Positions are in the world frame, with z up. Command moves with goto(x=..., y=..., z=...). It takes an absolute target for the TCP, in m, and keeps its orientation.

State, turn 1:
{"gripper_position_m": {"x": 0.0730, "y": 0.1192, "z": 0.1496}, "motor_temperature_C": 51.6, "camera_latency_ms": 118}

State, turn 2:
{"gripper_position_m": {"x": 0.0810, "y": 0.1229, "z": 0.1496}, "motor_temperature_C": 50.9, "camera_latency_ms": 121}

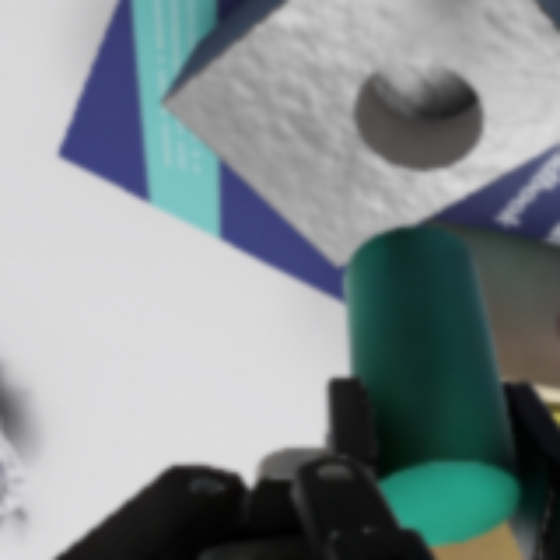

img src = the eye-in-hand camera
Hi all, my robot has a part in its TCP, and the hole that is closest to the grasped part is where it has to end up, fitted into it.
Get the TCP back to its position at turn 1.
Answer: goto(x=0.0730, y=0.1192, z=0.1496)

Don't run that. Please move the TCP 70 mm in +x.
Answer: goto(x=0.1510, y=0.1229, z=0.1496)

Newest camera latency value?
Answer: 121 ms
